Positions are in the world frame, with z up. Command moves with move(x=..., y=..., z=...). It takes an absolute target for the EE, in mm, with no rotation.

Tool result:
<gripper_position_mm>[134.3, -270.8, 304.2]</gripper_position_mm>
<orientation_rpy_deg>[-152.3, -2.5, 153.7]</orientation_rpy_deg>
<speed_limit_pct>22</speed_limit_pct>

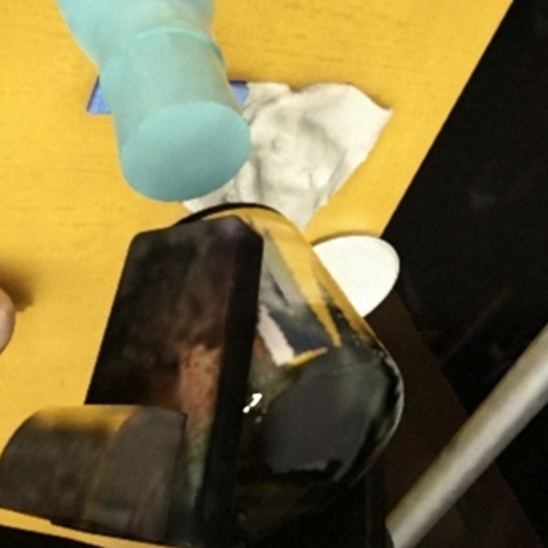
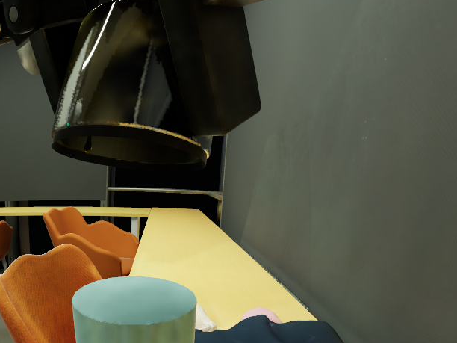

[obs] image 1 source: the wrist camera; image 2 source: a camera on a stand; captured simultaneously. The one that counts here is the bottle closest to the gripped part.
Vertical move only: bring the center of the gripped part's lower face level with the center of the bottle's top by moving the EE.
move(x=134.3, y=-270.8, z=270.4)
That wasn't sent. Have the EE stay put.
move(x=134.3, y=-270.8, z=304.2)
